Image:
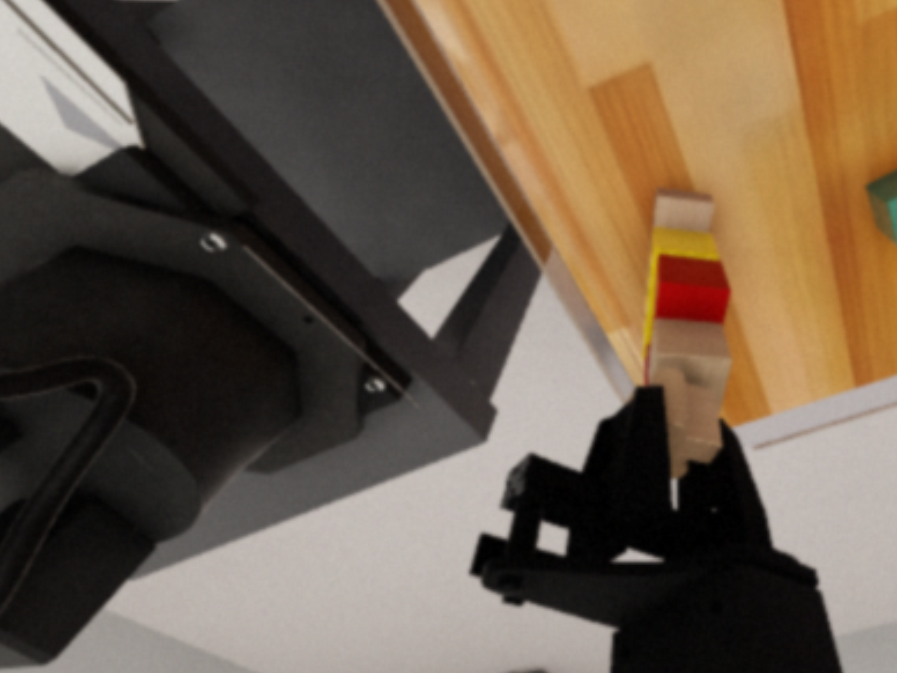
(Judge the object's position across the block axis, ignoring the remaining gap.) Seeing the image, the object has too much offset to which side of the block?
The left
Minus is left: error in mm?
-8 mm
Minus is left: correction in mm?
8 mm
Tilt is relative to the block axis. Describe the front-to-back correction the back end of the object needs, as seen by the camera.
Leaning toward the camera
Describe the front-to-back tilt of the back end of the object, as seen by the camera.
Leaning away from the camera
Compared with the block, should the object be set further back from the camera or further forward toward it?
Further back
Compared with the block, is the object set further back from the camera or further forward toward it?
Further forward
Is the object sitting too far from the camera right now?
No
